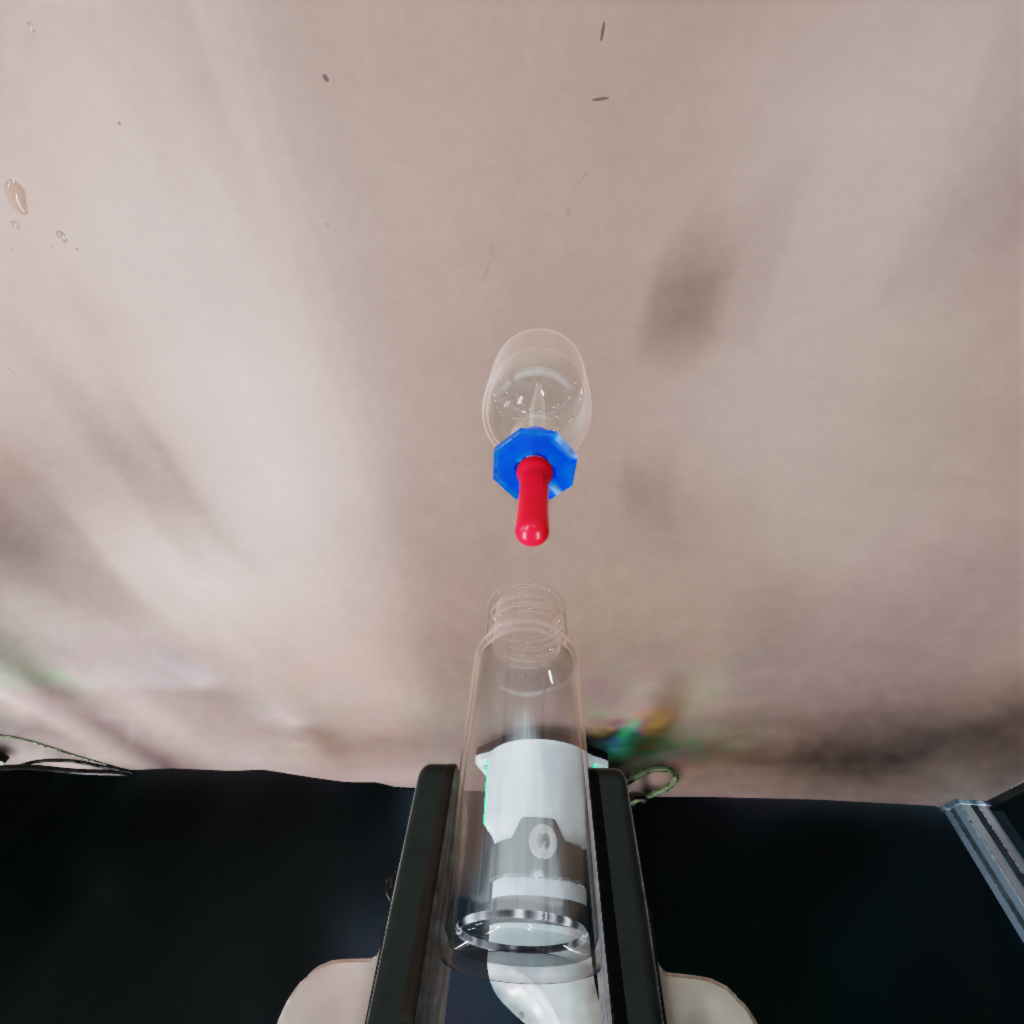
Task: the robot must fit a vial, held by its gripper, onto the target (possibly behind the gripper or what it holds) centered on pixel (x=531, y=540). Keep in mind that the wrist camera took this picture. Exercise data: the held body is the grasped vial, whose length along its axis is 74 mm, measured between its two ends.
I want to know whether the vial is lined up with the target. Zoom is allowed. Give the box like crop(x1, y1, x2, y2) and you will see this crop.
crop(320, 490, 600, 770)
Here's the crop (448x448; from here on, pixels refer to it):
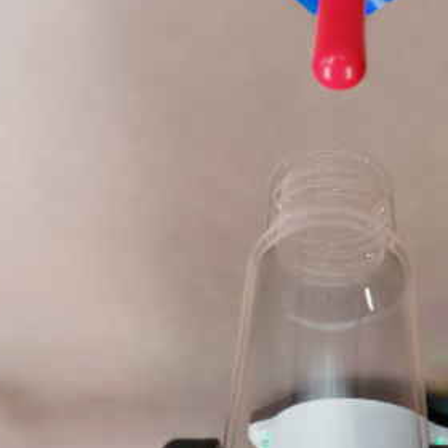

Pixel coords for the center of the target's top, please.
(338, 80)

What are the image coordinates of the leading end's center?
(331, 188)

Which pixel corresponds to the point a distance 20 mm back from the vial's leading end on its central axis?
(329, 281)

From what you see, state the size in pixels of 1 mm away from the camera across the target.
3.1

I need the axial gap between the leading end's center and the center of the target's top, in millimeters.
34

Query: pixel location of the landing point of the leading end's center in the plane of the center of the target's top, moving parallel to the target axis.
(337, 60)

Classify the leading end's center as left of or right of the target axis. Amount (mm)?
0 mm

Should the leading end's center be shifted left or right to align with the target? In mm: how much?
0 mm

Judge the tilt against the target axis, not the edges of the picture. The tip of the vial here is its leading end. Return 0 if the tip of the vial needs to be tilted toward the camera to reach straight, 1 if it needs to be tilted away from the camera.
0

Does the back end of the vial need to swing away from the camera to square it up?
Yes

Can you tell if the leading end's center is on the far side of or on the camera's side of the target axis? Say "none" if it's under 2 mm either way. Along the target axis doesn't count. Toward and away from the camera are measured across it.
Camera's side

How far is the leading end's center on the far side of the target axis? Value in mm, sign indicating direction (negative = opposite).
-6

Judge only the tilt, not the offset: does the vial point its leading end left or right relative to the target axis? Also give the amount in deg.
1° left

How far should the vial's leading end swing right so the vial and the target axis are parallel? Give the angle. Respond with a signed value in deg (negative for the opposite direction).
1
